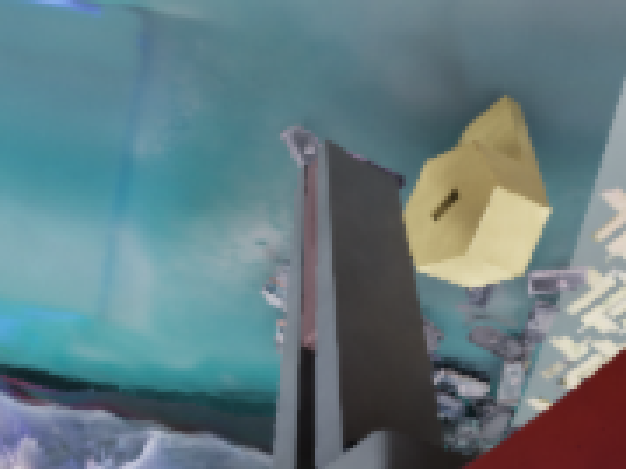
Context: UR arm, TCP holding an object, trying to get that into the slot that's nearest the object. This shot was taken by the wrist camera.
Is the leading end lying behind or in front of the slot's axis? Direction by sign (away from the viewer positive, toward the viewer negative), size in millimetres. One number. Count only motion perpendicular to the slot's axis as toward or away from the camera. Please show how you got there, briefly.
Leading end at [393, 192], slot at [445, 204]
Gap along the axis ≈ 14.3 mm
Pushed straight in, it lands at [437, 210]
Its miss has a component of 4.5 px away from the viewer
Scale that way ≈ 2.46 px/mm
Offset = 4.5 / 2.46 = 1.8 mm
Final answer: 1.8
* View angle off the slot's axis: 52 deg
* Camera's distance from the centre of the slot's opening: 19.6 cm
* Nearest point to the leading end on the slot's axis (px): [401, 186]
